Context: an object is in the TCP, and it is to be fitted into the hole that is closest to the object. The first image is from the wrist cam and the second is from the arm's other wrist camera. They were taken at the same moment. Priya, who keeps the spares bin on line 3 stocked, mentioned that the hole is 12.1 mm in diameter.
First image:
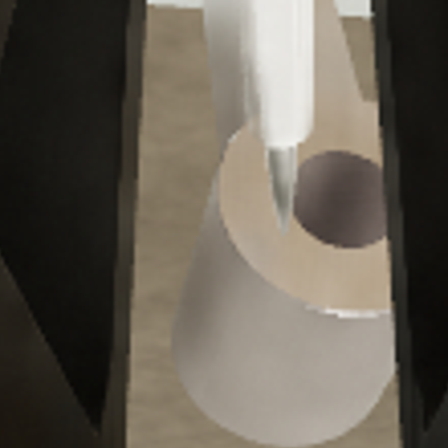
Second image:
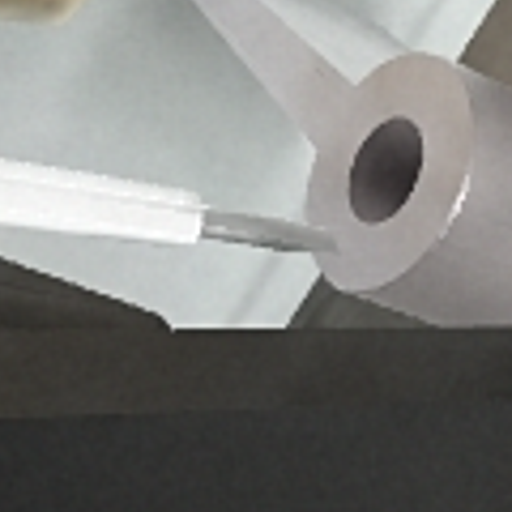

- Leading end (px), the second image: (332, 241)
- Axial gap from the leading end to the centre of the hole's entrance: 0.45 cm
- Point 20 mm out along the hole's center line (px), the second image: (238, 109)

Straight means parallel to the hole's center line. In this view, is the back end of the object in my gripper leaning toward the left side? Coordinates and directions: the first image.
Yes
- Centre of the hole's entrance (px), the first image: (344, 198)
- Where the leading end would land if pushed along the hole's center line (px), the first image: (275, 239)
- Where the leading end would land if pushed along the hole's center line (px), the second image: (364, 254)
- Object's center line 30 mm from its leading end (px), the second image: (68, 202)
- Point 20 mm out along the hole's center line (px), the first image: (391, 89)

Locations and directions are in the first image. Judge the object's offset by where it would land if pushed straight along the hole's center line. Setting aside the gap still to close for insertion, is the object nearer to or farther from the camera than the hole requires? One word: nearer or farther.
nearer

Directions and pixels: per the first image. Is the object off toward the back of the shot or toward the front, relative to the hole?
Toward the front
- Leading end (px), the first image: (283, 217)
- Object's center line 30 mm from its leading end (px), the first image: (276, 32)
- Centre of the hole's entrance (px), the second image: (385, 170)
